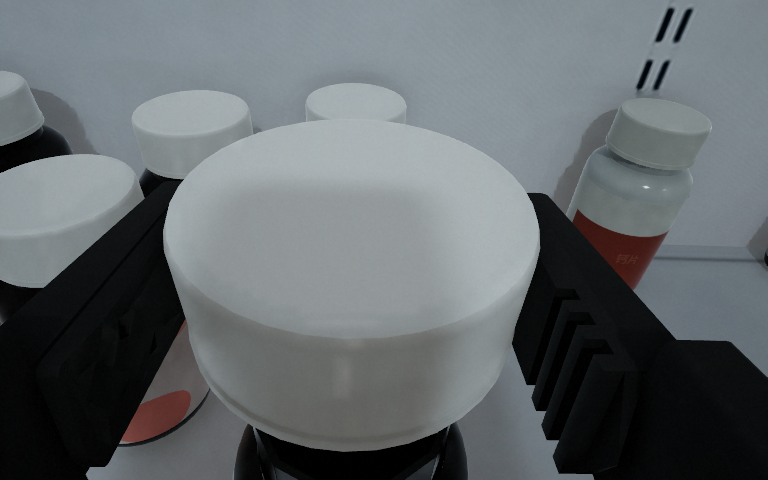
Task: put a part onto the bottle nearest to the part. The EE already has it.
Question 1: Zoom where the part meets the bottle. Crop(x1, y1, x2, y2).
crop(160, 50, 590, 480)
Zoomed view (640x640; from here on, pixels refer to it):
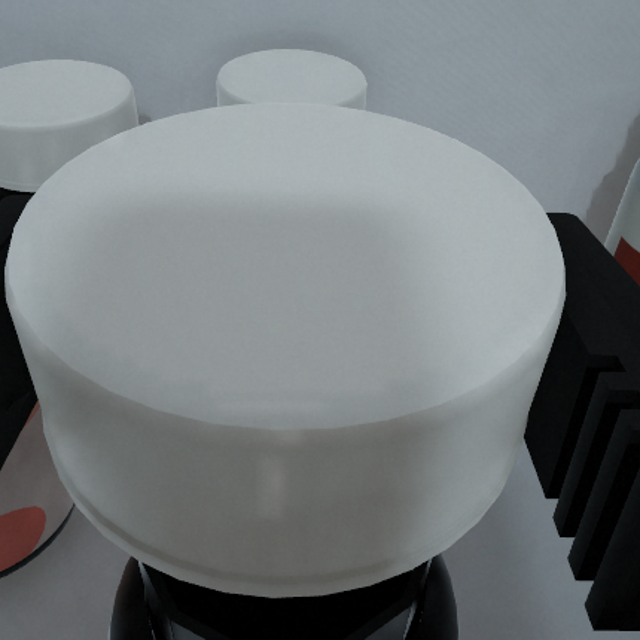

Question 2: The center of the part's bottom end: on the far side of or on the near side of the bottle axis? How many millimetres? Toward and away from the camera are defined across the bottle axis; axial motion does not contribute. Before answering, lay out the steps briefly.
Leading end at [290, 367], bottle at [287, 504]
Gap along the axis ≈ 32.7 mm
Pushed straight on, it lands at [288, 535]
Its miss has a component of 30.6 px to the near side
Scale that way ≈ 6.58 px/mm
Offset = 30.6 / 6.58 = 4.7 mm
Answer: near side, 4.7 mm

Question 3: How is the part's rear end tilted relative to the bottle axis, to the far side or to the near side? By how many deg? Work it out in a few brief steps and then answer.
If it were straight, the part would be seen about 44° from end-on
It's seen about 43° from end-on
Its rear end leans 44 - 43 = 1° to the near side, so its leading end points to the far side
Answer: near side, 1°
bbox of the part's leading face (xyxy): [48, 235, 522, 596]
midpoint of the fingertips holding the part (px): [294, 271]
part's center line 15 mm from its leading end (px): [292, 253]
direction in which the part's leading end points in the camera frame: [-0.05, 0.77, 0.64]
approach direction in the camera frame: [-0.05, 0.77, 0.63]
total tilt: 0°
